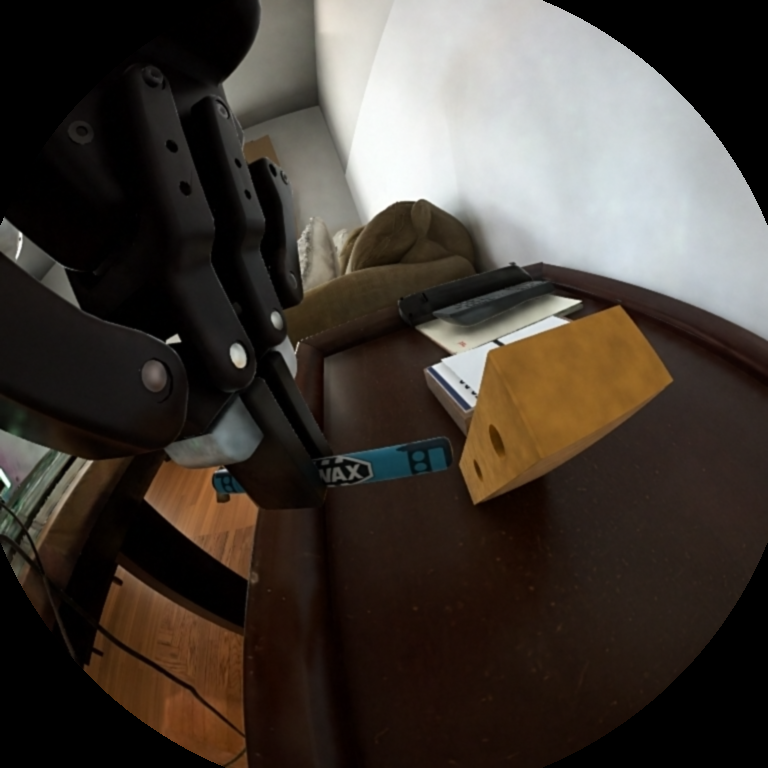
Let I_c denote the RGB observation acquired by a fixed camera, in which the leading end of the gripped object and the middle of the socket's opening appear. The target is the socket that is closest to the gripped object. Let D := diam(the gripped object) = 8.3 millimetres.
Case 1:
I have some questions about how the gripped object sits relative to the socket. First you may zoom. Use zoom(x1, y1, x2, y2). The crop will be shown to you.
zoom(290, 330, 520, 560)
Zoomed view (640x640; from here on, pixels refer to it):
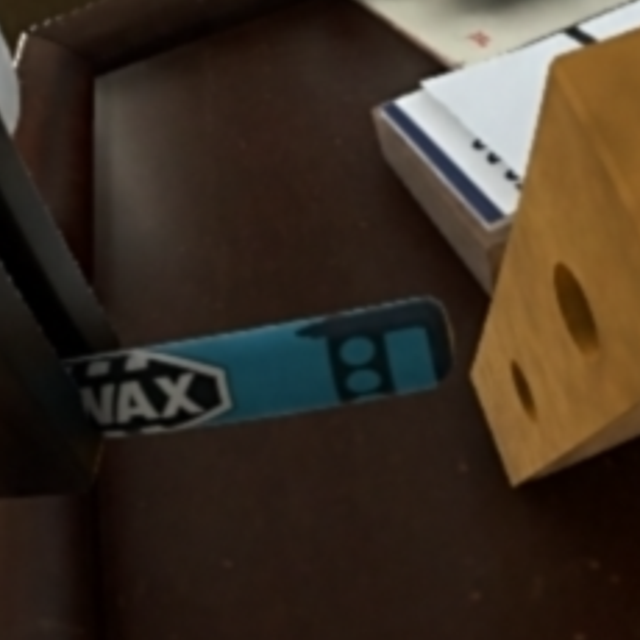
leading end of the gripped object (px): (452, 335)
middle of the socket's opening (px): (575, 312)
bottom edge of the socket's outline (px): (593, 361)
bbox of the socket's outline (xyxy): [553, 262, 598, 361]
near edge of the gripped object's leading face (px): (453, 333)
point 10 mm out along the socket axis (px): (479, 350)
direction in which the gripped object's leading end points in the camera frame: [0.96, -0.22, -0.17]
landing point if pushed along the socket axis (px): (575, 287)

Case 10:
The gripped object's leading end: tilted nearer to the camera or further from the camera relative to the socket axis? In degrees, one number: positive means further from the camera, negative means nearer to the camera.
-6

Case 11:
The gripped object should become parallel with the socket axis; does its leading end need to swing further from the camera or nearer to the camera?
further

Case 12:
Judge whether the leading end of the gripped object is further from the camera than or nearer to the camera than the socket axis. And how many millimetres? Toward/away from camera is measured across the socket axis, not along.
2.9 mm nearer

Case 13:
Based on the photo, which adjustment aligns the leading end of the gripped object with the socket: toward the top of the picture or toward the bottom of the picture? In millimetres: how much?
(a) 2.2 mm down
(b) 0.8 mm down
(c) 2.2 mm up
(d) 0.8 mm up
a

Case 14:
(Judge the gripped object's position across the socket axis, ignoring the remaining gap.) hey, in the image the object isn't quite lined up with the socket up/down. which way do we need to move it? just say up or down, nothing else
down

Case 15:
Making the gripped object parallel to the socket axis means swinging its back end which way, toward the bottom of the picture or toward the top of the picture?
down

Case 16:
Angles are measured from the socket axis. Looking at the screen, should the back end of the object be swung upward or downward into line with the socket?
downward
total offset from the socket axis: 3.6 mm
